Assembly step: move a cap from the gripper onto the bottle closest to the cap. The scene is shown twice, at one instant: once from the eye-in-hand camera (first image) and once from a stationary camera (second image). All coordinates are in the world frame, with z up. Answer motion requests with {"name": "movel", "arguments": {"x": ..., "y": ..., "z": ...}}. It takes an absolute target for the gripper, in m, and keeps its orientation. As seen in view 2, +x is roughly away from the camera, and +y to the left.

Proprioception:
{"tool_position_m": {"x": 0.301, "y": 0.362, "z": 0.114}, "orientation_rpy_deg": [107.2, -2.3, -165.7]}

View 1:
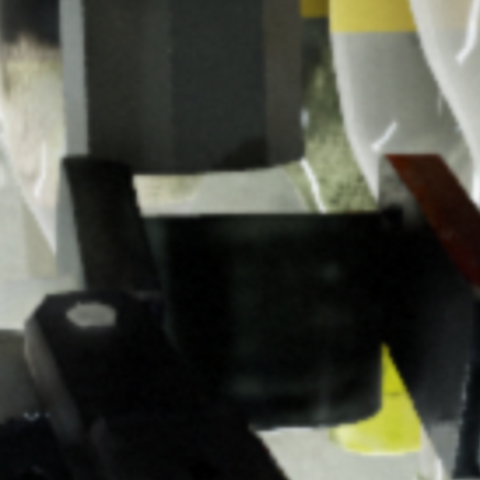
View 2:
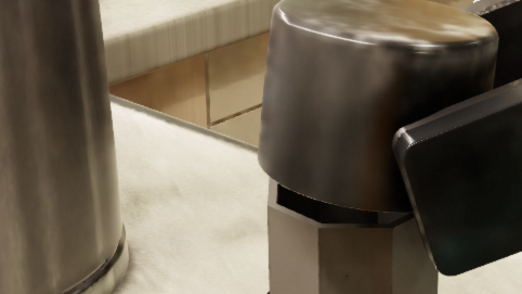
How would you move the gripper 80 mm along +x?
{"name": "movel", "arguments": {"x": 0.381, "y": 0.362, "z": 0.114}}
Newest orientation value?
[107.2, -2.3, -165.7]
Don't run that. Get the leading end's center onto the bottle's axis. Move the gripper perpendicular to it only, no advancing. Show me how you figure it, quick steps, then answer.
Now at {"x": 0.301, "y": 0.362, "z": 0.114}
Move by {"x": 0.006, "y": 0.002, "z": 0.000}
x: 0.301 + 0.006 = 0.307
y: 0.362 + 0.002 = 0.364
z: 0.114 + 0.000 = 0.114
So: {"name": "movel", "arguments": {"x": 0.307, "y": 0.364, "z": 0.114}}
